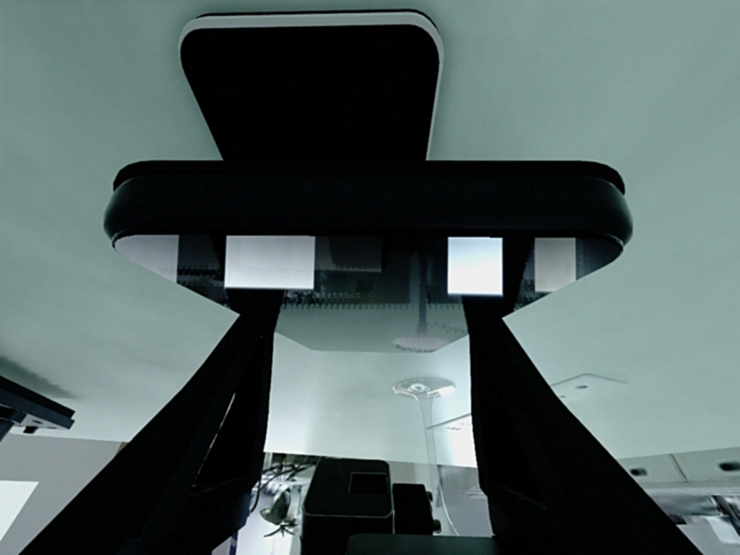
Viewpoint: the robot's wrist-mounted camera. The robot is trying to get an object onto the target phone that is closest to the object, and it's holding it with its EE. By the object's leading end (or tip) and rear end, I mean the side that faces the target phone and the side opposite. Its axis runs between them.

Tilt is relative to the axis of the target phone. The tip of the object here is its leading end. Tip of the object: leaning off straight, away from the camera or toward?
Toward
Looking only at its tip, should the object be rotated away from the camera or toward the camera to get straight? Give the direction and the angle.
Away from the camera, 18.7°
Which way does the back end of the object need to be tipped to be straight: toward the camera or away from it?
The back end needs to be tipped toward the camera.
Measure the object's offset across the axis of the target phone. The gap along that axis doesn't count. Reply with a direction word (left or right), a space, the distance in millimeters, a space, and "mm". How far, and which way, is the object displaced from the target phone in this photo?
right 16.1 mm
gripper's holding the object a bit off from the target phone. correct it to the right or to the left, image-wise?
to the left
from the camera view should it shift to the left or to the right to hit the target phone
to the left
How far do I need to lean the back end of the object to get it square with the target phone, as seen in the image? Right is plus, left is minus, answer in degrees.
-1.7°
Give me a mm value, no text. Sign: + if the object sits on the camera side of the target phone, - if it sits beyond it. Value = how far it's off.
-3.5
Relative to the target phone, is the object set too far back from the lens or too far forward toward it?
Too far back from the lens, 3.5 mm.
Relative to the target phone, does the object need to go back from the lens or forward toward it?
Forward toward the lens, 3.5 mm.
